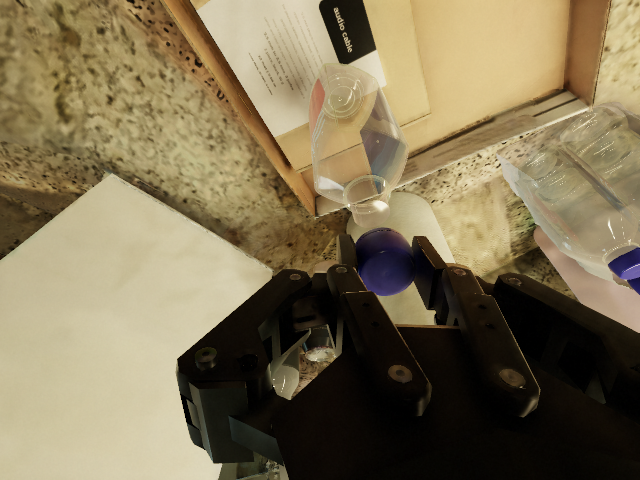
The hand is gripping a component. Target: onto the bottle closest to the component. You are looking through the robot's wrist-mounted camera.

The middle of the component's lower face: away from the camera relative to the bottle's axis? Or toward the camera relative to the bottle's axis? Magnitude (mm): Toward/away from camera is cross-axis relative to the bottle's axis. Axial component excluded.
Toward, 3 mm
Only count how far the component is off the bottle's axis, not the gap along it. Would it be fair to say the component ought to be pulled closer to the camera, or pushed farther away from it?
pushed
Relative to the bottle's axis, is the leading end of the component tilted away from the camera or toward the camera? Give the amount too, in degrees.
Away, 18.5°
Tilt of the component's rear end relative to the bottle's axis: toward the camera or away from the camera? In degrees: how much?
Toward, 18.5°
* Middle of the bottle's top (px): x=371, y=214
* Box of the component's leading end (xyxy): [352, 226, 408, 273]
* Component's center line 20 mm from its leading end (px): x=386, y=272
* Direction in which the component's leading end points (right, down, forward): [0.01, -0.48, 0.88]
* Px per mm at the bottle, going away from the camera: 1.2
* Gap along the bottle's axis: 33 mm
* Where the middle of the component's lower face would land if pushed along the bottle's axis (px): x=370, y=211
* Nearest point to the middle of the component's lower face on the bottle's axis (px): x=382, y=254
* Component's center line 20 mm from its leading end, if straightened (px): x=388, y=281
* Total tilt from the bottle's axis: 18.6°
